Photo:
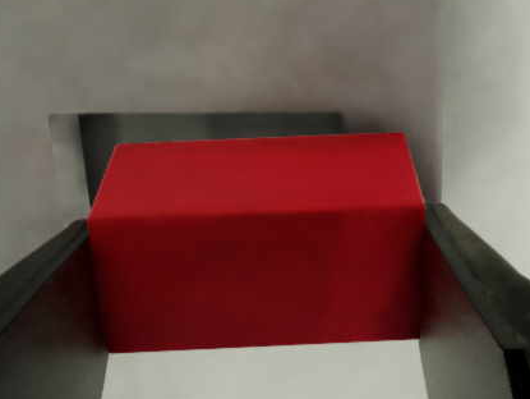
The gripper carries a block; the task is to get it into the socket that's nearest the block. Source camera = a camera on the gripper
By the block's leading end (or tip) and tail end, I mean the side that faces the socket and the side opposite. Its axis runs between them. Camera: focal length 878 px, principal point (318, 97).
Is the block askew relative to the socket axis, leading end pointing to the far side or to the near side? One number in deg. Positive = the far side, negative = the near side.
-1
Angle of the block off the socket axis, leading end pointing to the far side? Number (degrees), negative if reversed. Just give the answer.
-1
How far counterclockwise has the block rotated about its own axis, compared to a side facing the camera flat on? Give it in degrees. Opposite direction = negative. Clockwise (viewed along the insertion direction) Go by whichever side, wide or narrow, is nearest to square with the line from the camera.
5
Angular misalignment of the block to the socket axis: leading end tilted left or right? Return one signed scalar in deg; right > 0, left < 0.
-6
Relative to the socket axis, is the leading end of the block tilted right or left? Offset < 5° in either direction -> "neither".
left
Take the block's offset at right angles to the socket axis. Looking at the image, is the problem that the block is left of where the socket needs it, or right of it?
It's right of it.
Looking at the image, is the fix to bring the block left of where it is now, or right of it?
The fix is to bring it left.
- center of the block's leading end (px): (264, 198)
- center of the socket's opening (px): (199, 183)
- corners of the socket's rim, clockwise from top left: (47, 113), (342, 110), (345, 250), (67, 250)
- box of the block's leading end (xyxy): [115, 130, 404, 263]
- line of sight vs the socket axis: 28°
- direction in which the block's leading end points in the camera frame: [-0.04, -0.40, 0.92]
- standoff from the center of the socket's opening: 4.0 mm
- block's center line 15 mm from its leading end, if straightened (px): (253, 240)
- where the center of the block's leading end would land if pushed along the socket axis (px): (266, 188)
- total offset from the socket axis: 12.4 mm
